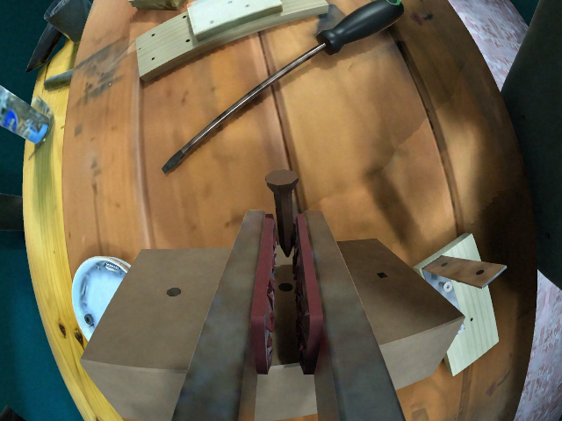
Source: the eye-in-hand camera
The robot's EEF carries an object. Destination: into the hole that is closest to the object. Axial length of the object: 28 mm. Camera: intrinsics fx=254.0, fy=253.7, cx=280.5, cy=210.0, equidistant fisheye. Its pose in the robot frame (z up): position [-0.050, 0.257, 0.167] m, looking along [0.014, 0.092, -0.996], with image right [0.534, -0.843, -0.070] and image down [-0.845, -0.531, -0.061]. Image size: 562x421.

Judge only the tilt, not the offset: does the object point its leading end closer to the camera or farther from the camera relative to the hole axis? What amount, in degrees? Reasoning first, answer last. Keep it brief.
If it were straight, the object would be seen about 61° from end-on
It's seen about 44° from end-on
Its rear end leans 61 - 44 = 17° closer to the camera, so its leading end points farther from the camera
=> Farther, 17°

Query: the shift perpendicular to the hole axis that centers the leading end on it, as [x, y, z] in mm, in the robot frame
[0.0, 0.0, 0.0]

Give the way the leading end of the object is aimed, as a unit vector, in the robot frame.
[-0.64, -0.44, -0.63]

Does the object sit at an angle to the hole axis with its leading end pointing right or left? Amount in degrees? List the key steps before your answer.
Leading end at (287, 256)
20 mm back along its center line: (283, 202)
If it were straight, that would be at (290, 193)
The difference has a component of 6.5 px left
At about 3.69 px/mm, that's 6.5 / 3.69 = 1.8 mm
Its rear end leans asin(1.8 / 20) = 5° that way, so its leading end points right
=> Right, 5°

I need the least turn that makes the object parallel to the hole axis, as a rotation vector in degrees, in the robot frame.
[-7, 16, -4]

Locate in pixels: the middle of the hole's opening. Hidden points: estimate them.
(285, 287)

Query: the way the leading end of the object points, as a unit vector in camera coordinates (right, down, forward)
[0.07, 0.81, 0.58]

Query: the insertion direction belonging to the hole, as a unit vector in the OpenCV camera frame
[-0.03, 0.95, 0.32]

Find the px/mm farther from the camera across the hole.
1.7

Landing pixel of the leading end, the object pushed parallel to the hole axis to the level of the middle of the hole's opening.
(286, 287)

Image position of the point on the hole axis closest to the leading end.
(287, 256)
